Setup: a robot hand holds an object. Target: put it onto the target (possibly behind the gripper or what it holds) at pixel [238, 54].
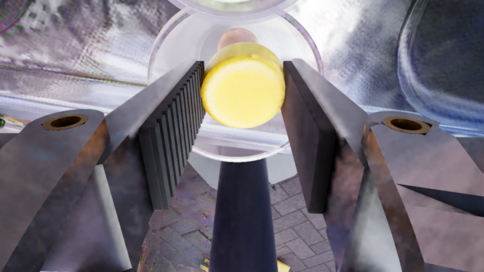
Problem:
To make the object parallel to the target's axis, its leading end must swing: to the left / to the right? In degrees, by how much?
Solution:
0 degrees

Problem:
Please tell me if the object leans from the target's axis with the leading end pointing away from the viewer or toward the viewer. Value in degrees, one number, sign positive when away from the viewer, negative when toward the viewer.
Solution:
-7

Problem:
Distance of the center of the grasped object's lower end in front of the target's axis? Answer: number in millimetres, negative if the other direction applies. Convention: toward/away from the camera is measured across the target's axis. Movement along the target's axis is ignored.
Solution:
4.6

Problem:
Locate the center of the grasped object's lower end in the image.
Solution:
(243, 78)

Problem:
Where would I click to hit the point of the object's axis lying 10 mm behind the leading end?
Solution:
(243, 91)

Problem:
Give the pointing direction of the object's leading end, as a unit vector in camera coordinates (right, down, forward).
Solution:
[0.01, -0.66, 0.75]

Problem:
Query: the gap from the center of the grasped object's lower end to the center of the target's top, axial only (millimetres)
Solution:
45.0

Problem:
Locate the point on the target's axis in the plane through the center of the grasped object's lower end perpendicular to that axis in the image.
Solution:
(236, 88)

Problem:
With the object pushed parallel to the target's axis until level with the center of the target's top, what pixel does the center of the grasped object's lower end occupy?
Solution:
(243, 46)

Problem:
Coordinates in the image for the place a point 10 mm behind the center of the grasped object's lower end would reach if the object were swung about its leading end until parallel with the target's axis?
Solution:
(243, 88)
